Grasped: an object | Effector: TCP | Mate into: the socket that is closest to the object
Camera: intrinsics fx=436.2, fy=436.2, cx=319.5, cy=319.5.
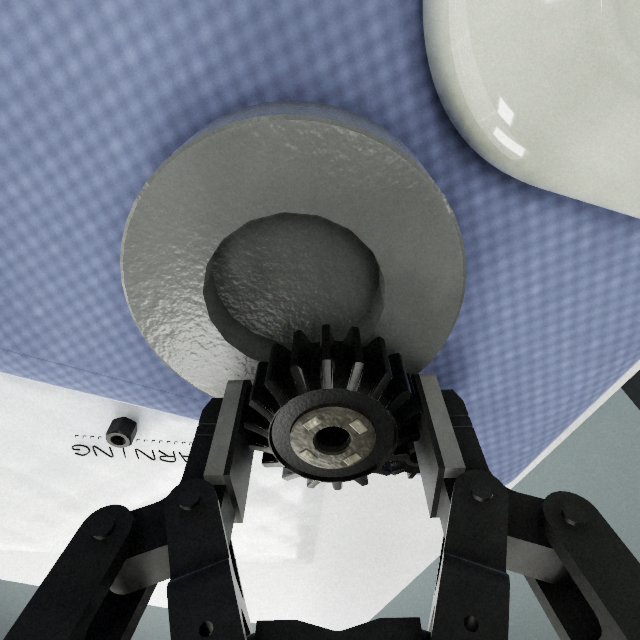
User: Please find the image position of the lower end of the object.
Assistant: (331, 390)
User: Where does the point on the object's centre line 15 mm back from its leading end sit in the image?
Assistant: (332, 422)
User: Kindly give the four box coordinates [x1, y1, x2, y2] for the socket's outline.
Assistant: [203, 212, 384, 368]
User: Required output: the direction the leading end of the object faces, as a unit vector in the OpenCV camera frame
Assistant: [0.01, -0.51, 0.86]
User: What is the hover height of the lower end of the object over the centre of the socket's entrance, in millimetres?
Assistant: 5.0
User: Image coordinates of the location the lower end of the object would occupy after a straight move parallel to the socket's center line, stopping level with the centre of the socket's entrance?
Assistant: (331, 380)
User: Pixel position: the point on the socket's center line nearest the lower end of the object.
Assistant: (293, 308)
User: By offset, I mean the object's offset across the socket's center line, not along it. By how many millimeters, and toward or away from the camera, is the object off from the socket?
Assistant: 31.9 mm away from the camera.
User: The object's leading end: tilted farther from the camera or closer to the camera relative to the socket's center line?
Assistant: Farther
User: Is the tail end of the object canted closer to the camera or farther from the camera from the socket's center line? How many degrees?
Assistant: 4 degrees closer
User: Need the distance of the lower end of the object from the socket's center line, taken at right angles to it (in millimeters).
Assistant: 34.1
